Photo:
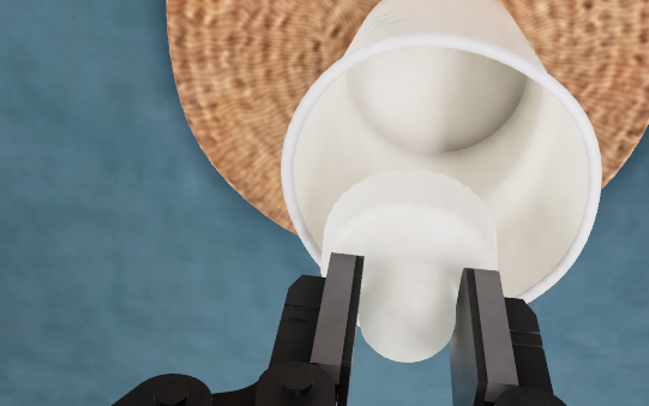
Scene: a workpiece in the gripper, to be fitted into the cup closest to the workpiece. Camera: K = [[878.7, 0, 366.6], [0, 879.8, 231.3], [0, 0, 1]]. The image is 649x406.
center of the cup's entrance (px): [437, 194]
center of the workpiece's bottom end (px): [409, 240]
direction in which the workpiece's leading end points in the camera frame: [0.06, -0.60, 0.80]
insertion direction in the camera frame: [0.05, -0.51, 0.86]
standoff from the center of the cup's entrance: 6.3 mm
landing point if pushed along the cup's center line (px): [410, 226]
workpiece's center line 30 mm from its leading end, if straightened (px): [408, 319]

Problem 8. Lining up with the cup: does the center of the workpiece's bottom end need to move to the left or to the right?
right

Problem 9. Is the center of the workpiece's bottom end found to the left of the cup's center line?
yes

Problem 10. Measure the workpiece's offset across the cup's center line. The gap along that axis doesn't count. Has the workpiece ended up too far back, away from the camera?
Yes

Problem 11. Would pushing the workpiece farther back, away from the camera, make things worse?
Yes

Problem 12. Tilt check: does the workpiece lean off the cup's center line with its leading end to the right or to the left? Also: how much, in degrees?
right, 1°

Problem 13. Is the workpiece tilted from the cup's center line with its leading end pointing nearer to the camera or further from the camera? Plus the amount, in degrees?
nearer, 7°

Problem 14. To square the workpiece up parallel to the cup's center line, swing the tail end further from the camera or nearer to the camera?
nearer
